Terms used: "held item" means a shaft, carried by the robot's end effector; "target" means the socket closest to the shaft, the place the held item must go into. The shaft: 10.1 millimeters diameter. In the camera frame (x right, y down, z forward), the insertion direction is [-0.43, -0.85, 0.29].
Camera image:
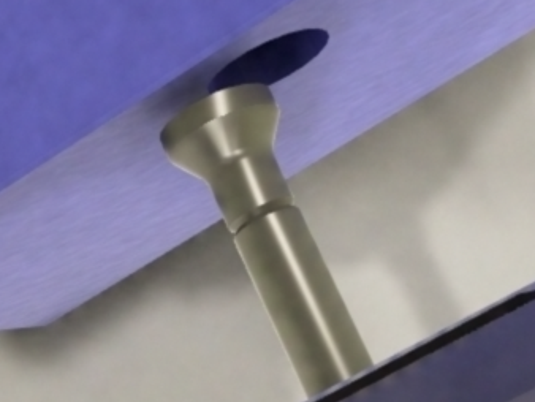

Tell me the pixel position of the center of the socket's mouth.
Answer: (268, 63)
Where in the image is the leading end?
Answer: (212, 109)
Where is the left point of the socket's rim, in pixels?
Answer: (207, 93)
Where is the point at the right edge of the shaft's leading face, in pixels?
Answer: (267, 83)
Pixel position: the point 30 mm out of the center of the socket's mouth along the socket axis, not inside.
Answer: (428, 386)
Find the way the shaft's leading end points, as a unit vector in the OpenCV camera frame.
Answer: [-0.43, -0.85, 0.32]
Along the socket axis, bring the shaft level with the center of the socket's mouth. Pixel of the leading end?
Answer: (204, 91)
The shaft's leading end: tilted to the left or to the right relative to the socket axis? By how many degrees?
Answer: 0°
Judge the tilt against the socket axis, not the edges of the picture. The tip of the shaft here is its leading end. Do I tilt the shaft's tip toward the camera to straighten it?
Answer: Yes.
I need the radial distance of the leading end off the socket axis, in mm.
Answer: 6.0
